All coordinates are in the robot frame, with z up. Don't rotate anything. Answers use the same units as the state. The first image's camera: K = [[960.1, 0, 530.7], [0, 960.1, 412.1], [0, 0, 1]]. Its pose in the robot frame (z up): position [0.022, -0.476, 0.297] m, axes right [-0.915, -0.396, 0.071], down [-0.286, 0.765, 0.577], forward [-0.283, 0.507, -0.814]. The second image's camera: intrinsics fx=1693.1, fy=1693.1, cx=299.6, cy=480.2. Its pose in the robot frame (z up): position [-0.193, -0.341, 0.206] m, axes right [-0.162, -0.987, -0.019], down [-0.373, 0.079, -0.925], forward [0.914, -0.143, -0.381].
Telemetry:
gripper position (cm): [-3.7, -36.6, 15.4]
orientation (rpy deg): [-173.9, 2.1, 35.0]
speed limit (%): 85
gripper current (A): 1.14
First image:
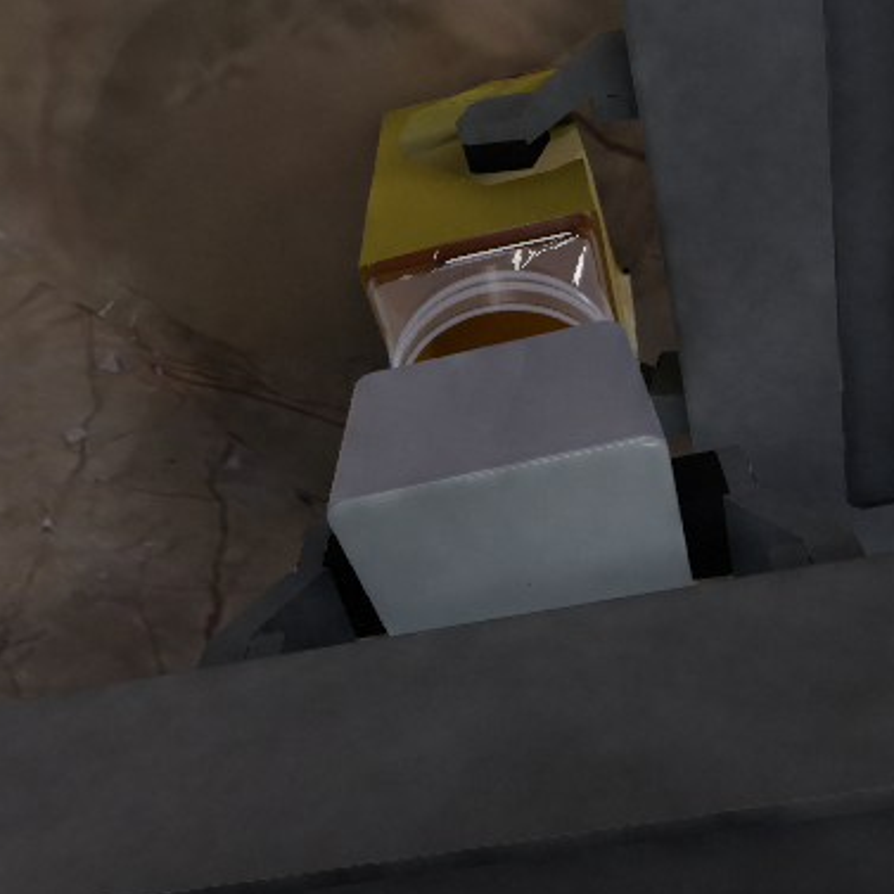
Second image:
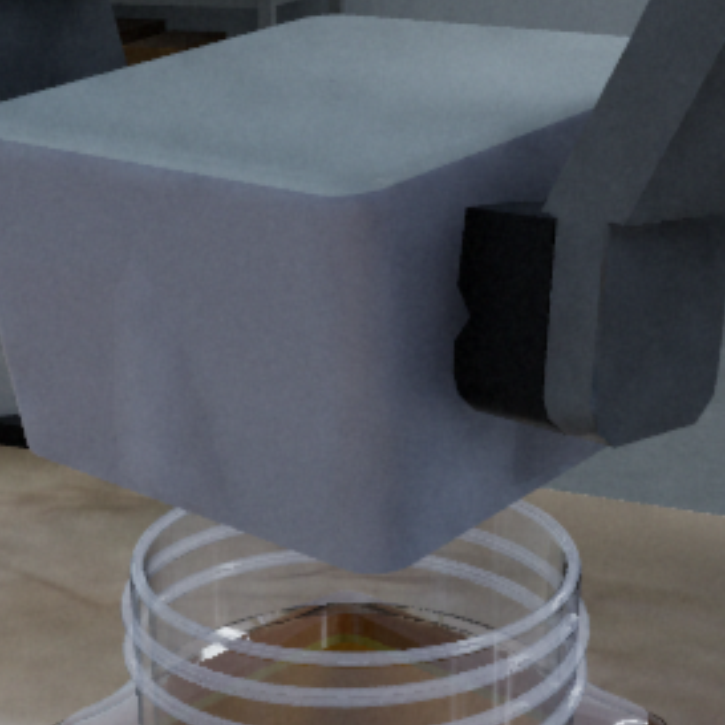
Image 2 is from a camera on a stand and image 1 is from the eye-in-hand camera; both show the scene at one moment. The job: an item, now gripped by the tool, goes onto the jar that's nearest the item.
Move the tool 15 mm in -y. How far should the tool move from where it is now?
[0.0, -1.5, 0.0]
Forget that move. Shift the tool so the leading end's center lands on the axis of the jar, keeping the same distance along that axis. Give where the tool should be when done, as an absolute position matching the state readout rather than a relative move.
[-3.7, -36.5, 15.4]
